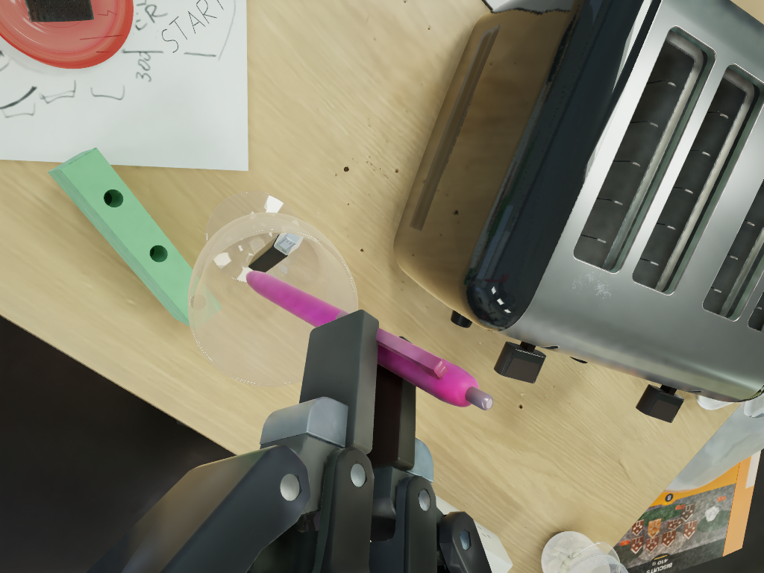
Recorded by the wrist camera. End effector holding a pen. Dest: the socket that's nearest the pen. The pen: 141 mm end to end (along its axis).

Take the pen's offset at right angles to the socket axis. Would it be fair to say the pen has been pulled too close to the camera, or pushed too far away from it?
pulled

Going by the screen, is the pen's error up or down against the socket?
The error is up on the screen.

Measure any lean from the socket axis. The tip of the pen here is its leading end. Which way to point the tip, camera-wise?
Toward the camera.

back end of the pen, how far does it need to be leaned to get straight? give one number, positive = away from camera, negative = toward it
+2.3°

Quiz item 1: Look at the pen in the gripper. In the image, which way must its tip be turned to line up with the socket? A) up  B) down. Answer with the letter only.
B

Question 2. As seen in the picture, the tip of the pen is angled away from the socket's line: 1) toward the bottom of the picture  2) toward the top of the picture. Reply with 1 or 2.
2

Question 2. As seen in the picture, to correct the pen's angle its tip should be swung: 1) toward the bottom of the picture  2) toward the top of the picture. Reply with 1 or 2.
1
